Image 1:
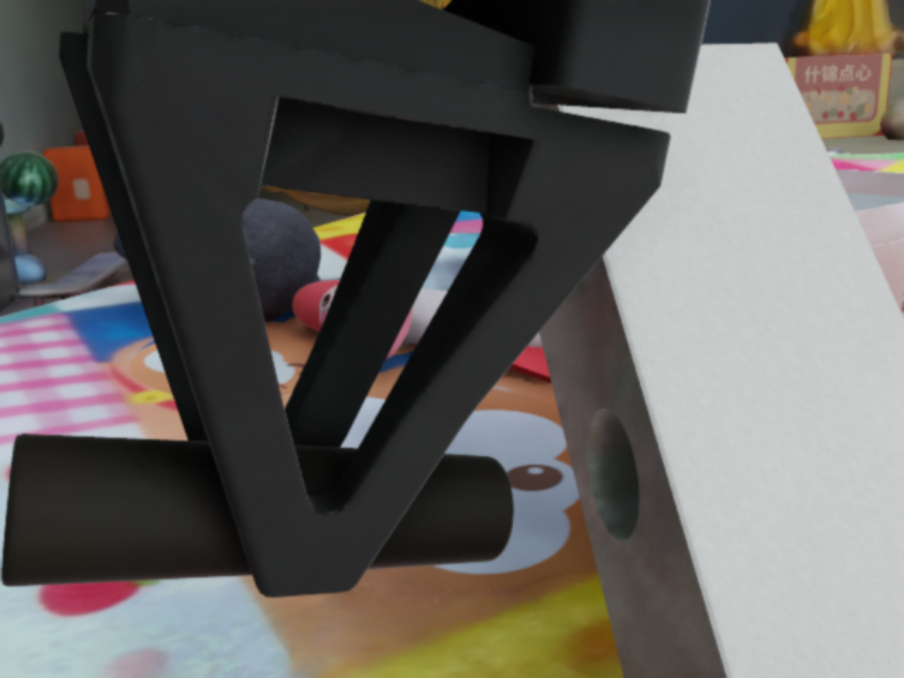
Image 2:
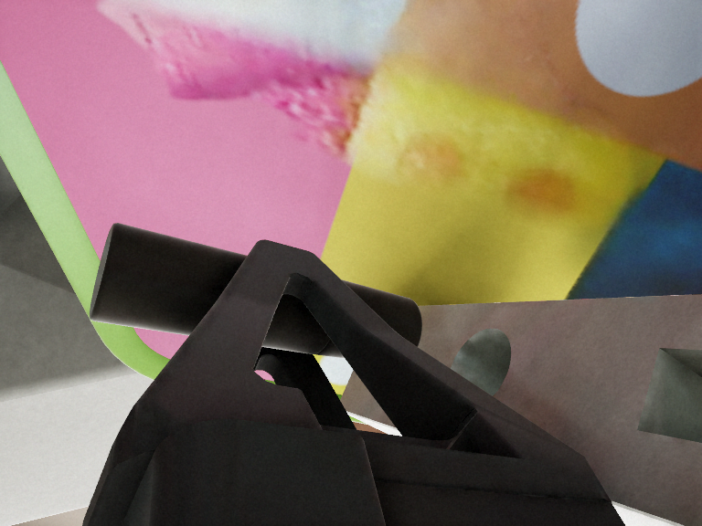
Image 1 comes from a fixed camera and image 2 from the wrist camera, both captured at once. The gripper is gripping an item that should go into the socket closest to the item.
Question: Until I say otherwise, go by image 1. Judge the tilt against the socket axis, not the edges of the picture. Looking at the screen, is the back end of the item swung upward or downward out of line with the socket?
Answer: upward
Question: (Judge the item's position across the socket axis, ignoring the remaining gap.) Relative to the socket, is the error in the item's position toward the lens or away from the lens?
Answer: Toward the lens
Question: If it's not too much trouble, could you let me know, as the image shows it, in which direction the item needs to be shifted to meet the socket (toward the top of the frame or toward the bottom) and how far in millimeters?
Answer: Toward the top of the frame, 3.2 mm
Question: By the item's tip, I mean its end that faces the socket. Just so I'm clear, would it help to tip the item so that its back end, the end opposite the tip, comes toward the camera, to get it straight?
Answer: No
